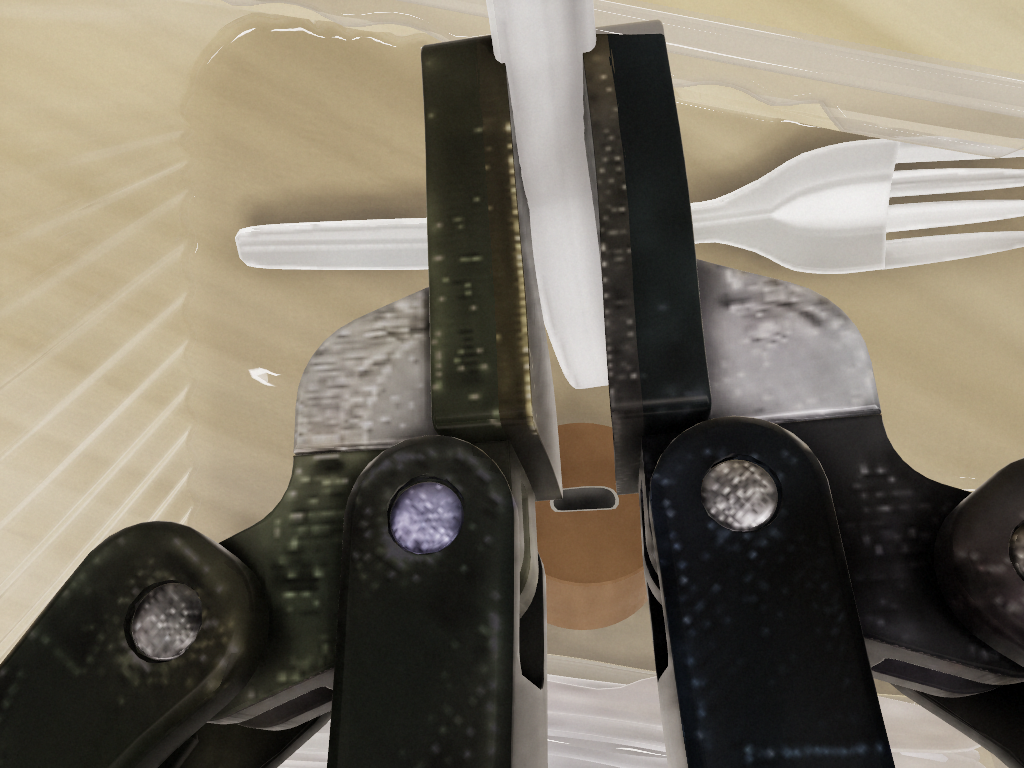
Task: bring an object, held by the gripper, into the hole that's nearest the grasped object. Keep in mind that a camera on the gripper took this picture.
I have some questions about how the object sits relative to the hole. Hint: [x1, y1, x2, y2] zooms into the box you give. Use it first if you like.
[320, 140, 760, 580]
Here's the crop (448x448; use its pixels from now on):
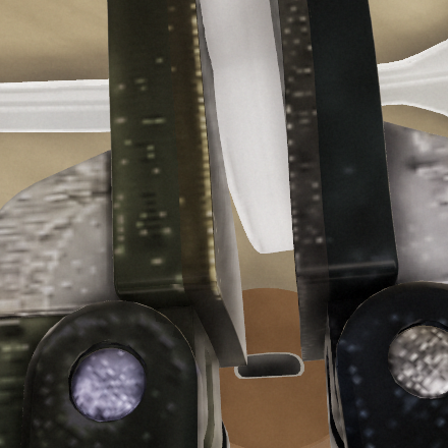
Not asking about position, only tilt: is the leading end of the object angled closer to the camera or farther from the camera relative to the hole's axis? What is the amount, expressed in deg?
Farther, 11.4°
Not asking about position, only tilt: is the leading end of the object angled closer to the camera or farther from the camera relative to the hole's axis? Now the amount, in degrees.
Farther, 11.4°
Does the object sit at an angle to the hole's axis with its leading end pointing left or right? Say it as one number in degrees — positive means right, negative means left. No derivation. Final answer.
7.4
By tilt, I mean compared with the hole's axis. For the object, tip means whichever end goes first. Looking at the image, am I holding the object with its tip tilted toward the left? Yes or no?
No
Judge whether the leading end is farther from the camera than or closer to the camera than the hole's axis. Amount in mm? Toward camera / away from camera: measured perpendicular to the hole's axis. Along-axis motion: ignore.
Farther, 0.5 mm
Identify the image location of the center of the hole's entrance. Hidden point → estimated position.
(268, 365)
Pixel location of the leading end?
(282, 248)
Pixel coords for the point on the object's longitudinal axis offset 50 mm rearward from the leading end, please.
(239, 49)
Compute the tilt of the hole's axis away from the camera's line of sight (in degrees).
28.7°
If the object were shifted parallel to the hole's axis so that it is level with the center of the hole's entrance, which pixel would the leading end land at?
(271, 362)
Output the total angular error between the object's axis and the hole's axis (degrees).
13.6°
